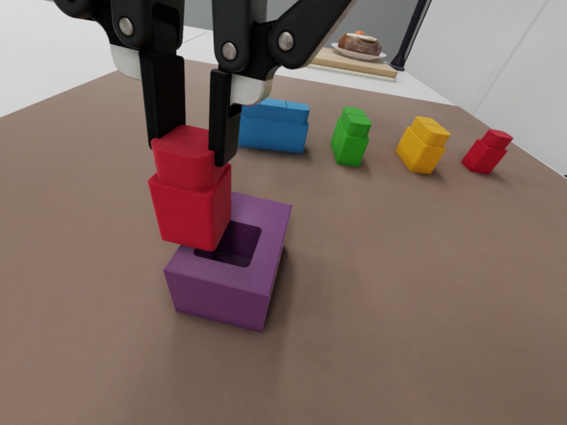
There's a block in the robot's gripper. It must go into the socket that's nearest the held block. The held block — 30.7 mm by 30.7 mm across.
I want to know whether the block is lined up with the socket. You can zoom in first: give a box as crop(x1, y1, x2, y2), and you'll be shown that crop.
crop(70, 60, 290, 280)
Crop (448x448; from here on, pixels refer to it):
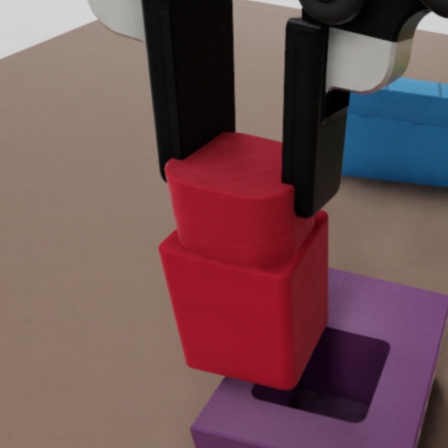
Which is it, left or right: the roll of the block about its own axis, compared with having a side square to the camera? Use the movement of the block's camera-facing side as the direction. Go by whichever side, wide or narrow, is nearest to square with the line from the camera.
Left
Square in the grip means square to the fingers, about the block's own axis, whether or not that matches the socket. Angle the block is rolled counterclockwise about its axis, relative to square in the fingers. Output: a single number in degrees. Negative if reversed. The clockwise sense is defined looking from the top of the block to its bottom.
2
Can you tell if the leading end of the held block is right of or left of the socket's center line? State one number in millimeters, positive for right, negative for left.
-17.0
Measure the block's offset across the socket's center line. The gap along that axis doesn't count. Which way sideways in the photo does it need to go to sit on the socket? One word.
right
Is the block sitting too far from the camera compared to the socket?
Yes
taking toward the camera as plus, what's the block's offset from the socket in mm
-11.0 mm
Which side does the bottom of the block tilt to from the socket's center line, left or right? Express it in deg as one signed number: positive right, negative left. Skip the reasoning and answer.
-1
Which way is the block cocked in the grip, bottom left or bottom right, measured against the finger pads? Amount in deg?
0 degrees
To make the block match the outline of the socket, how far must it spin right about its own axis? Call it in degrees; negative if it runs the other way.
-1
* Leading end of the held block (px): [261, 340]
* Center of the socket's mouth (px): [325, 367]
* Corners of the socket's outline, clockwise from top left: [294, 319], [392, 342], [363, 425], [247, 396]
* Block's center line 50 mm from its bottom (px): [245, 183]
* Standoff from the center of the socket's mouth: 1.7 mm
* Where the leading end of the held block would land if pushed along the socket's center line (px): [262, 344]
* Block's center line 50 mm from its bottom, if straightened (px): [242, 182]
